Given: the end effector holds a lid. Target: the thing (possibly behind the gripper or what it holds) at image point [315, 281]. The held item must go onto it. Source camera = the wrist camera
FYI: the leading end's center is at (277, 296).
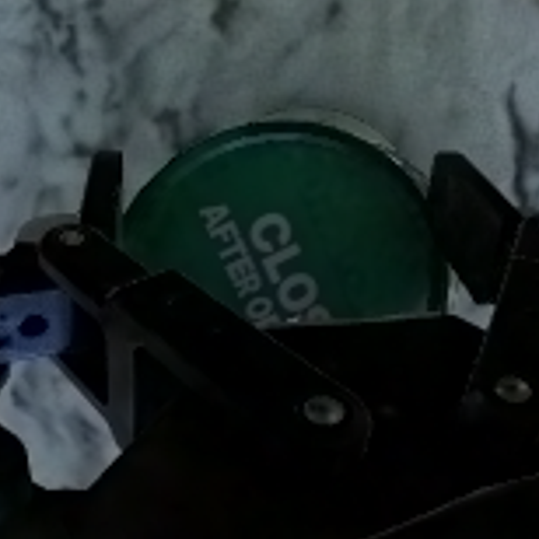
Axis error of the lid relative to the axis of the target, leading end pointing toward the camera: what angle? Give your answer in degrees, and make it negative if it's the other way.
-9
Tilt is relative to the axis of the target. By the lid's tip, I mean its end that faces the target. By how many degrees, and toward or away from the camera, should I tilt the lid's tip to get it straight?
9 degrees, toward the camera.
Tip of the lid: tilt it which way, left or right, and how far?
12° to the right
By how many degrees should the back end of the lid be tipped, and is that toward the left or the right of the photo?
12°, toward the left.
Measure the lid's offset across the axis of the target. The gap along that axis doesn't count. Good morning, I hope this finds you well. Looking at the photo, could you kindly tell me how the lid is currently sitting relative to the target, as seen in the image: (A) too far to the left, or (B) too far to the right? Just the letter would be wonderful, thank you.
A
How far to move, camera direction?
5.8 mm away from the camera.
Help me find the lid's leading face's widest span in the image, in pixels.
345
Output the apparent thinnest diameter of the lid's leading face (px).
323
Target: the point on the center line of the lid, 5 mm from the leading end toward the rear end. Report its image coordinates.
(281, 300)
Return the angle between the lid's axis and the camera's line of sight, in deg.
17
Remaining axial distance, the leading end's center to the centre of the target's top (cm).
Can't tell exactly from this far: roughly 1.40 to 3.50 cm. A closer look would help.
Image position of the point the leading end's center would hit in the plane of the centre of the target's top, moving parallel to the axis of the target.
(278, 265)
